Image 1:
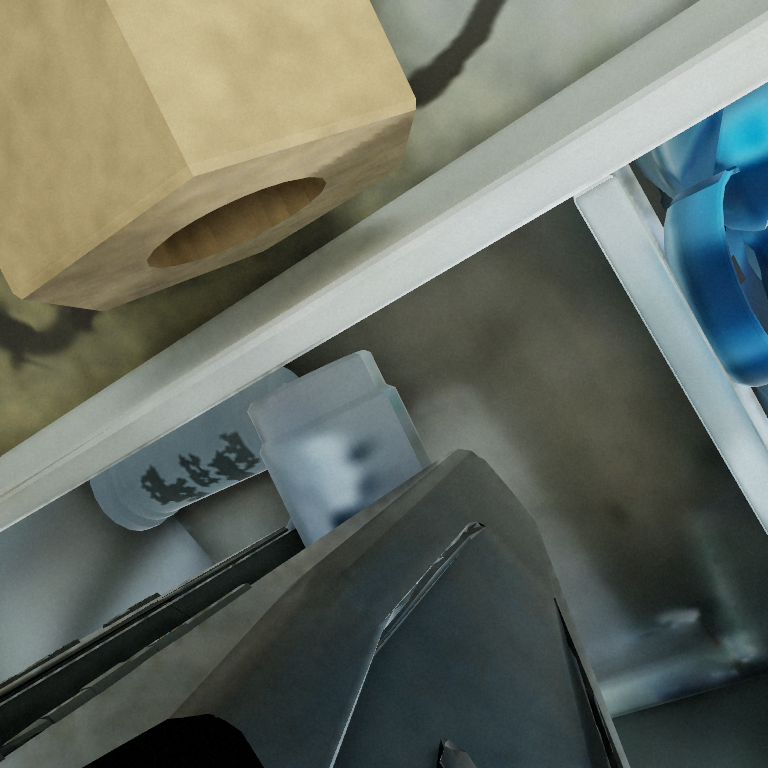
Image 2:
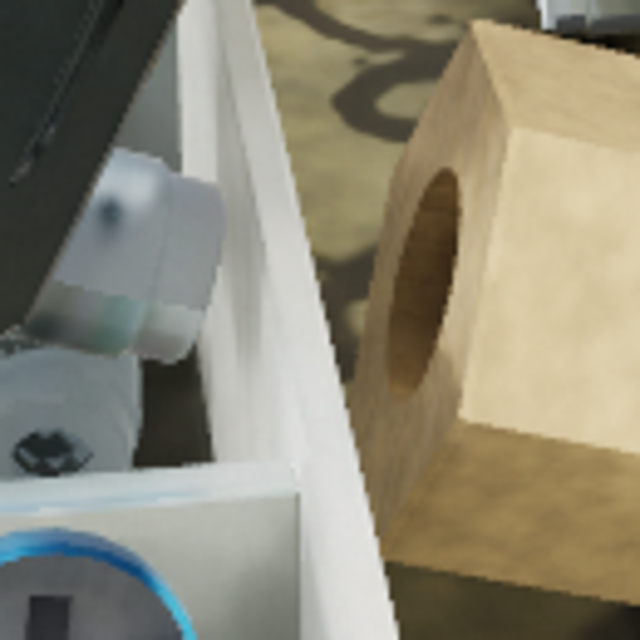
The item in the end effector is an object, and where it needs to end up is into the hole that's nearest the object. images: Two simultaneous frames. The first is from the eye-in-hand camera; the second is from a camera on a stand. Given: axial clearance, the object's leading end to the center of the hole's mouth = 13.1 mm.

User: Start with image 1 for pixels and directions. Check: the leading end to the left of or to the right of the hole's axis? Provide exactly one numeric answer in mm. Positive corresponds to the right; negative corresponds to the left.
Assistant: -0.5
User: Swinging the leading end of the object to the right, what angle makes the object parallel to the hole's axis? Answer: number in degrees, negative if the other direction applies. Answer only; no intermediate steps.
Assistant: 0
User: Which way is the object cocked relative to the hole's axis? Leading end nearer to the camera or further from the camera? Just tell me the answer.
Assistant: further
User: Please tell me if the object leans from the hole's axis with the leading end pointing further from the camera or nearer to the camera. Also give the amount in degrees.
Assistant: 3 degrees further
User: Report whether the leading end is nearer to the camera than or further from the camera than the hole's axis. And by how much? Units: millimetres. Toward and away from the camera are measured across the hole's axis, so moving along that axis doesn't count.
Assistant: 4.9 mm further
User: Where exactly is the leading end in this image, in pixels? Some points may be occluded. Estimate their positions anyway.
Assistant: (307, 377)
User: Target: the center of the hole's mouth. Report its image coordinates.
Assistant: (238, 224)
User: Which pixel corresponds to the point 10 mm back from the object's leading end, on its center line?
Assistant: (358, 483)
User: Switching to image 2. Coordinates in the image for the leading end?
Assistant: (198, 274)
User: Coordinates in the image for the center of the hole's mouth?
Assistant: (422, 285)
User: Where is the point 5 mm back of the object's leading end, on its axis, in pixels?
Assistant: (120, 255)
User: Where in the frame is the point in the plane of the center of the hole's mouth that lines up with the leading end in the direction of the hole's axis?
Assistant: (399, 315)
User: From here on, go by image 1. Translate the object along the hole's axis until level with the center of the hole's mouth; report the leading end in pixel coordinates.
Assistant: (238, 237)
